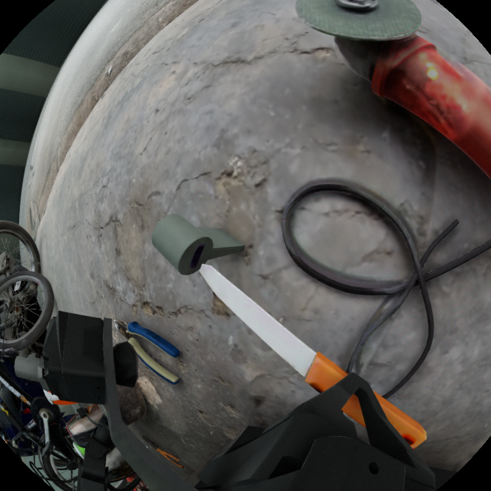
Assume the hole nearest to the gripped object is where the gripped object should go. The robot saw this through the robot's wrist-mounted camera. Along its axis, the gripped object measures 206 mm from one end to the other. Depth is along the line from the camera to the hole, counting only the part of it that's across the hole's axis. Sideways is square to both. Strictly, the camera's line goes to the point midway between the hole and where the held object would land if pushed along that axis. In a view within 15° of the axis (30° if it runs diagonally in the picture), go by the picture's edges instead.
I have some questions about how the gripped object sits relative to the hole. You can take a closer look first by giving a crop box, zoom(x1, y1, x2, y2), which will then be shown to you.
zoom(170, 210, 270, 310)
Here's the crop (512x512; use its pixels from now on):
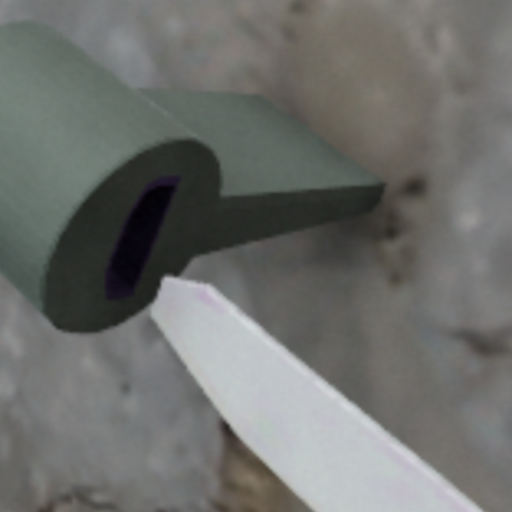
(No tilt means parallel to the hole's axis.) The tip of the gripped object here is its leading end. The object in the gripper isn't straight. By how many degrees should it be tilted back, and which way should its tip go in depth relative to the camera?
6°, tip toward the camera
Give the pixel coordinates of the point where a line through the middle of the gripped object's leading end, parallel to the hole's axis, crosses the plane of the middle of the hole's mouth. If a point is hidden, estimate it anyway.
(120, 260)
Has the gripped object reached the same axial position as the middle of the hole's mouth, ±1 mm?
no
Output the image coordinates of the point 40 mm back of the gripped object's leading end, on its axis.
(346, 471)
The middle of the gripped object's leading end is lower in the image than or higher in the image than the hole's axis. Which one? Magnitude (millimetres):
lower, 3.9 mm
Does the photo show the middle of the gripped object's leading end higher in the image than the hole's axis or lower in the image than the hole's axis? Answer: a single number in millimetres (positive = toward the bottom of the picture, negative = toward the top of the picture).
3.9
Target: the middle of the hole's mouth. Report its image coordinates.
(137, 240)
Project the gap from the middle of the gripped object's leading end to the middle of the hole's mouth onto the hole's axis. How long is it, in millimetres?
8.7 mm
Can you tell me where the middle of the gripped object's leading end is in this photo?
(158, 293)
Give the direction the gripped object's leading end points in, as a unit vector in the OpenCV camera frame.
[-0.70, -0.53, 0.48]
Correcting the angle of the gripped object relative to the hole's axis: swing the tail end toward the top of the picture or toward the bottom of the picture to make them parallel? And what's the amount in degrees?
up, 3°
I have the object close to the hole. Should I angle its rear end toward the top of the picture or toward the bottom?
Top
